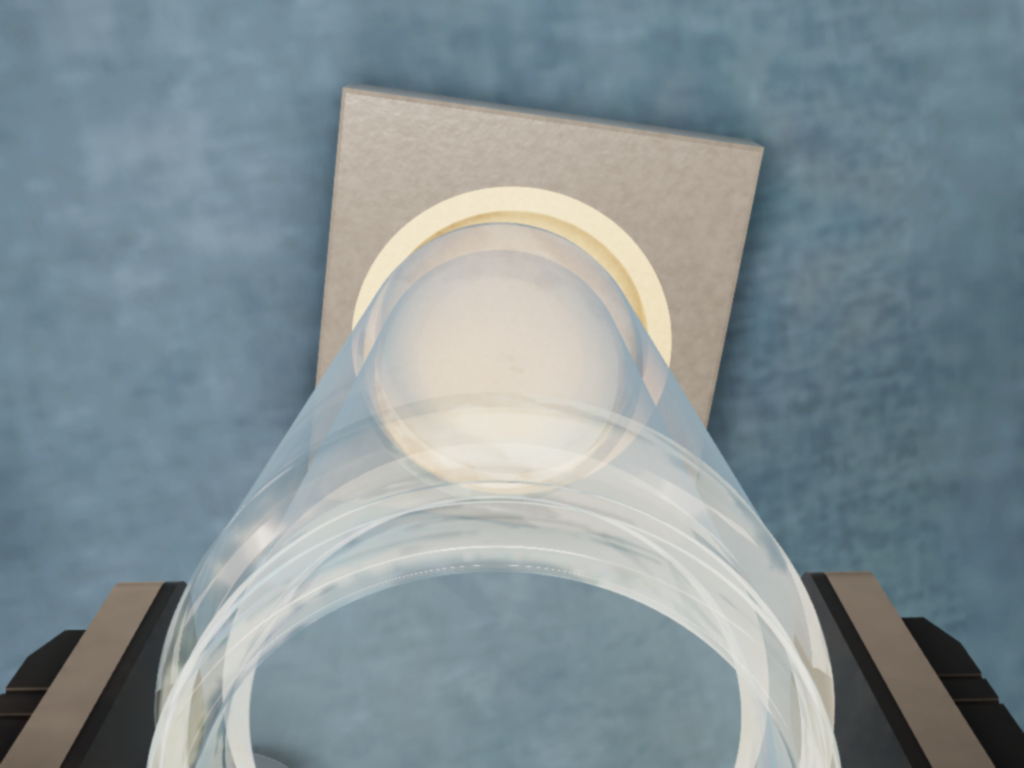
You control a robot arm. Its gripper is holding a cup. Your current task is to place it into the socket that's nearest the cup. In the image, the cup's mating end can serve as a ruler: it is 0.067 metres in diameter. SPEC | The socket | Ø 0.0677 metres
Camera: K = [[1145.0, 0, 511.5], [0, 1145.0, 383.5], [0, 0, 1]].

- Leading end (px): (500, 358)
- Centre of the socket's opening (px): (511, 347)
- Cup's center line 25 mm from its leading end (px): (500, 383)
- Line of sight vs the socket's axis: 16°
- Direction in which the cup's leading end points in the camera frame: [-0.01, -0.24, 0.97]
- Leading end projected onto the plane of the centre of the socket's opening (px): (500, 350)
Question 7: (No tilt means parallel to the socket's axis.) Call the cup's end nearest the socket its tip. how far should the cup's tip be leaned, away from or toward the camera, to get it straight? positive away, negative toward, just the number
-4°
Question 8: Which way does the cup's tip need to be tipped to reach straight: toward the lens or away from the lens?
Toward the lens, by 4°.
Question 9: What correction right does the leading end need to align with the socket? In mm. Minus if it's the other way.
2.7
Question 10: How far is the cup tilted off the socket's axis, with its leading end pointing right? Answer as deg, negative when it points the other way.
-1
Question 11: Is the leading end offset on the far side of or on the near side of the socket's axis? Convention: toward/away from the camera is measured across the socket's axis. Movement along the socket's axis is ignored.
Far side
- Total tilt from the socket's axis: 4°
